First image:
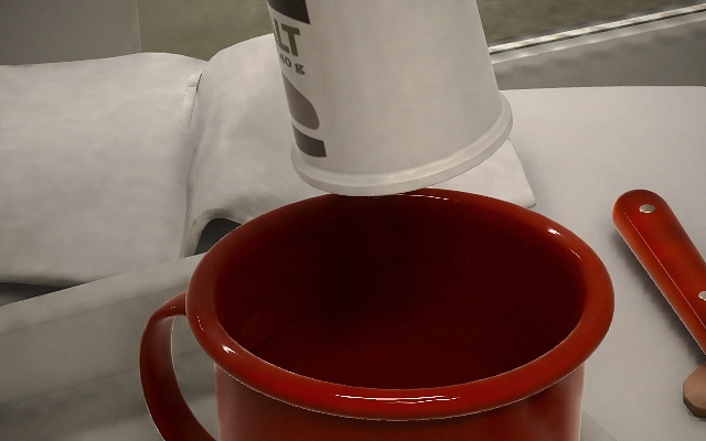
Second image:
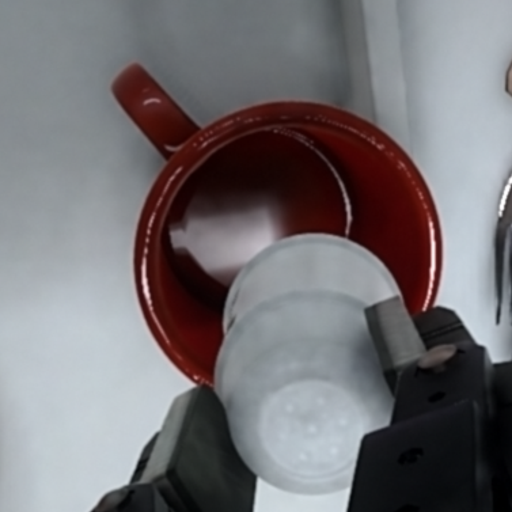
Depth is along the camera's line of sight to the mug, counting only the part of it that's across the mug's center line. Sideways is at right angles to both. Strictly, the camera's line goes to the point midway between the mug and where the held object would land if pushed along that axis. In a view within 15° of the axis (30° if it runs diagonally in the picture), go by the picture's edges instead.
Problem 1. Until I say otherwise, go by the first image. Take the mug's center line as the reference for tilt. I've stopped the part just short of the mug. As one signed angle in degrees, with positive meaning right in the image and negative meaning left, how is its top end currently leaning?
-10°

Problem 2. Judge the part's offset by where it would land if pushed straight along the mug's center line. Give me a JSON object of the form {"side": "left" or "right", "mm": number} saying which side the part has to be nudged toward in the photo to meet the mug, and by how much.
{"side": "left", "mm": 1.0}

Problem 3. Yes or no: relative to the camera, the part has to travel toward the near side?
No

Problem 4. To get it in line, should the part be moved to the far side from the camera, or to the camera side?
To the far side from the camera, 5.3 mm.

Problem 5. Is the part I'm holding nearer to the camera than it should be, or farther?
It's nearer than it should be.
